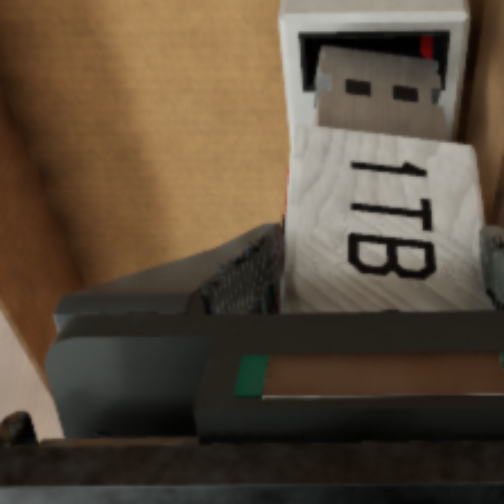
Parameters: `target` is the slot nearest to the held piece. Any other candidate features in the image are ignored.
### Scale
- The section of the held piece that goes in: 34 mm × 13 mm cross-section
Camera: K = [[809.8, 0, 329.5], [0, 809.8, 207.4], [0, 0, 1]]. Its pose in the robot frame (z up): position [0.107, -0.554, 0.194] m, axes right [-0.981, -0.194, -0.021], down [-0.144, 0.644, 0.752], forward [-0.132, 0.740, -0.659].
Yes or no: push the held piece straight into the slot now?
No. Turn the held piece 10° counterclockwise, as seen from its tail end. Then push it straight in.
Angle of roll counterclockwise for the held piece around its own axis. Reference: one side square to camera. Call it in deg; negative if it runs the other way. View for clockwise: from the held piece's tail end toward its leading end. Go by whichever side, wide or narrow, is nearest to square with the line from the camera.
-12
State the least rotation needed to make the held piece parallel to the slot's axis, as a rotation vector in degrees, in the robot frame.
[0, 0, 0]
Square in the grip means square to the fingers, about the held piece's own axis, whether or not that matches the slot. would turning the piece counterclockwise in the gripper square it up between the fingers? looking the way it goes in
yes
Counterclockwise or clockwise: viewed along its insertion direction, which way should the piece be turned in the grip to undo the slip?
It should be turned counterclockwise in the grip.
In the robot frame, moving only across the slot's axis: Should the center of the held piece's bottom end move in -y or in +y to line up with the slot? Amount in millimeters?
0 mm
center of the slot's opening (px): [373, 62]
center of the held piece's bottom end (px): [376, 67]
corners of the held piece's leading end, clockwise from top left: [322, 42], [437, 57], [427, 90], [316, 76]
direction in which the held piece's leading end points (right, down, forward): [0.02, -0.75, 0.66]
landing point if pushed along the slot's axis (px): [375, 62]
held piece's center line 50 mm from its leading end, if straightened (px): [379, 194]
